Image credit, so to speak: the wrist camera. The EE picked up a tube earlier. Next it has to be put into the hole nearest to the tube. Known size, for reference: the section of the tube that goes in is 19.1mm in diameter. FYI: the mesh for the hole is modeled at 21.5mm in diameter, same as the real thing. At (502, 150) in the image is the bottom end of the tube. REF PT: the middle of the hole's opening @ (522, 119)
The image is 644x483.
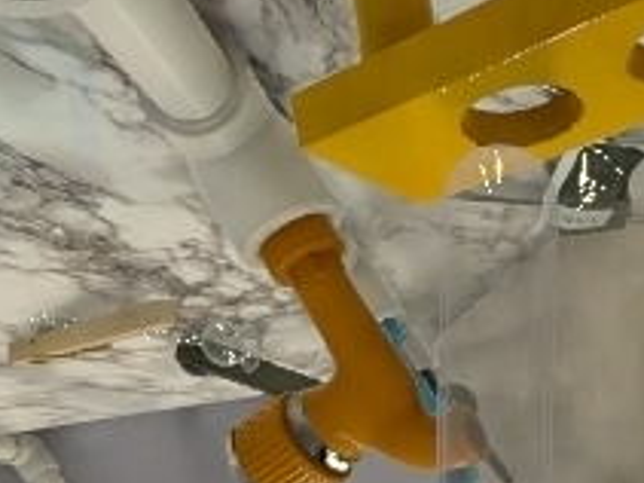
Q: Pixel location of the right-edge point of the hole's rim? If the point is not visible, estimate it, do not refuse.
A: (584, 108)
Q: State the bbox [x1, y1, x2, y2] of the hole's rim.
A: [460, 86, 583, 147]
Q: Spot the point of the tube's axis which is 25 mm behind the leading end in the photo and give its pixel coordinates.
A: (498, 299)
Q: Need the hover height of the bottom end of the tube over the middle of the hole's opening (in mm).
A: 7.7
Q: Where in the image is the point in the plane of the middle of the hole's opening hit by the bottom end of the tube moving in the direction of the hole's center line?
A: (494, 104)
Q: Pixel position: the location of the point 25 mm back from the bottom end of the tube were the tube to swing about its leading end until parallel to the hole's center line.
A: (526, 297)
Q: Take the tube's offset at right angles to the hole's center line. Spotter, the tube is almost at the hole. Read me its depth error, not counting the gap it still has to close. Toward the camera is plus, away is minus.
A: +7.0 mm
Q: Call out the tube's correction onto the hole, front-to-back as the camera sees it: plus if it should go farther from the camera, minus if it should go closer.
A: +7.0 mm
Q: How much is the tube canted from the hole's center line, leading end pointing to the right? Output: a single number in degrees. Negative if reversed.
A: 10.9
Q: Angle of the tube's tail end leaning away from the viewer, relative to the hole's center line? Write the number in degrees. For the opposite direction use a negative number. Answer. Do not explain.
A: -0.4
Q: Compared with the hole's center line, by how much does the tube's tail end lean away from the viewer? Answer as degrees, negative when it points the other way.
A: -0.4
